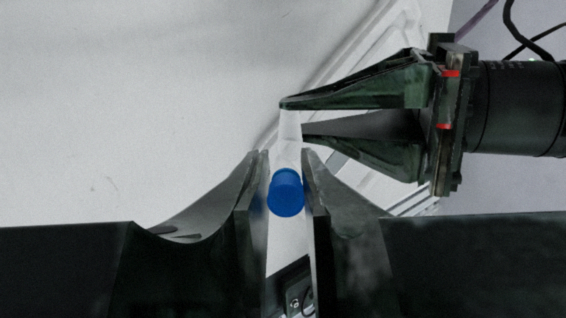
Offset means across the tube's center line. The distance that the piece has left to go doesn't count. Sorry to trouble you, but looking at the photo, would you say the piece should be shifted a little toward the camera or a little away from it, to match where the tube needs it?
toward
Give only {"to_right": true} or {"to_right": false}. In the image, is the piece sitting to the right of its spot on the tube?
{"to_right": false}
